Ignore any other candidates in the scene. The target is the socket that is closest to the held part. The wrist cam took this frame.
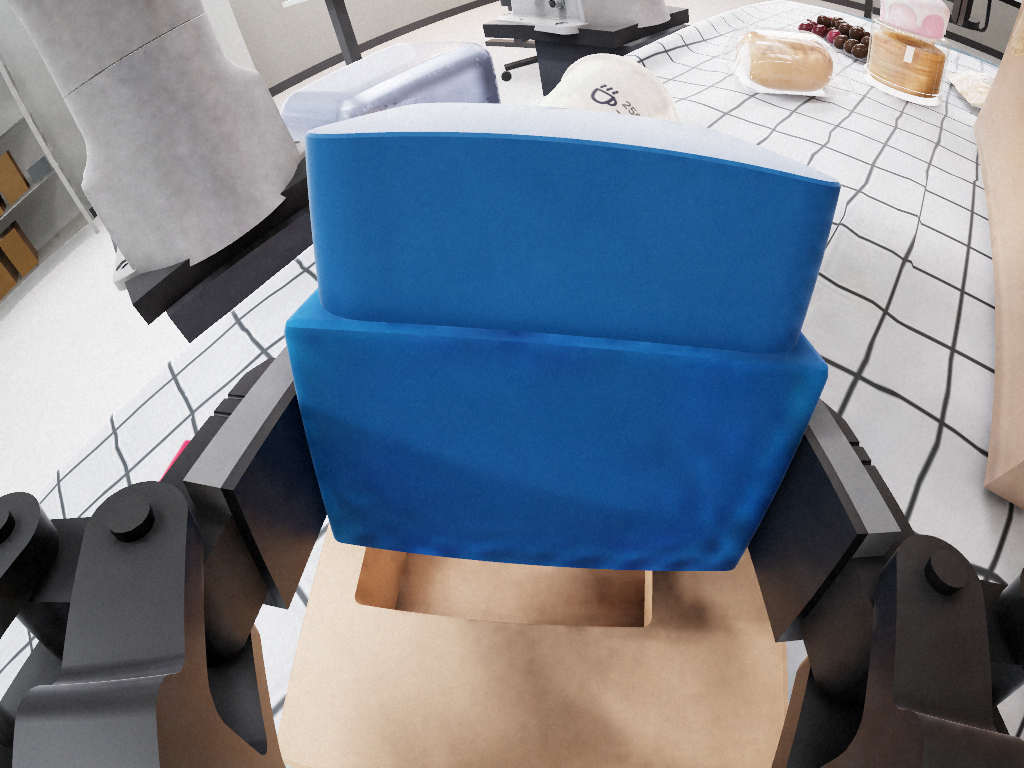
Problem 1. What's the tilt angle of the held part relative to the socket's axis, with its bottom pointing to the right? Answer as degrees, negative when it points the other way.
-16

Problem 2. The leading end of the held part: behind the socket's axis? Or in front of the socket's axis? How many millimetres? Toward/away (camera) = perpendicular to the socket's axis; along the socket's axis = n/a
In front, 4 mm

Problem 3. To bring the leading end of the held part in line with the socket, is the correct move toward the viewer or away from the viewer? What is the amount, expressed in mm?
Away, 4 mm

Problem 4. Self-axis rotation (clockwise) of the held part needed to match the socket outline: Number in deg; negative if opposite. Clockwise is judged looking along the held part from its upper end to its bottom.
4

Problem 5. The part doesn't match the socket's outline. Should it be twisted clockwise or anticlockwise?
clockwise

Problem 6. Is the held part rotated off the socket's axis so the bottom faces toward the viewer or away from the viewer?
Toward

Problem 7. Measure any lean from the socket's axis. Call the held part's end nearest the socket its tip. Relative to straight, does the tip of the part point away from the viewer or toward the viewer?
toward

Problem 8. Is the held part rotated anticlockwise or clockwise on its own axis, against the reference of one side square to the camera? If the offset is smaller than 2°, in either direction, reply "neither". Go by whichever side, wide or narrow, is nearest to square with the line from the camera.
Anticlockwise

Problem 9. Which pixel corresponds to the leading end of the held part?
[542, 432]

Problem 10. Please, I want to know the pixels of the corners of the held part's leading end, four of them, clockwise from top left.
[416, 340], [671, 360], [738, 571], [330, 542]

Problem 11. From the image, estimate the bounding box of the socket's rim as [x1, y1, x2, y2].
[352, 373, 651, 627]

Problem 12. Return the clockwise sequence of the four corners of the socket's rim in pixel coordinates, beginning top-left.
[411, 378], [645, 373], [651, 627], [352, 603]

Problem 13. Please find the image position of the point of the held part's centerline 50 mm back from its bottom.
[568, 164]

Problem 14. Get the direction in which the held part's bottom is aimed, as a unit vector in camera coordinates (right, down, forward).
[-0.05, 0.83, 0.56]

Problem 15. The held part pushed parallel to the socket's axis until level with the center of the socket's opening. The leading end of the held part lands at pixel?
[554, 485]

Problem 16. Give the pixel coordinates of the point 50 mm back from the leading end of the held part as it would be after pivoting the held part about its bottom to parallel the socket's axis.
[492, 205]
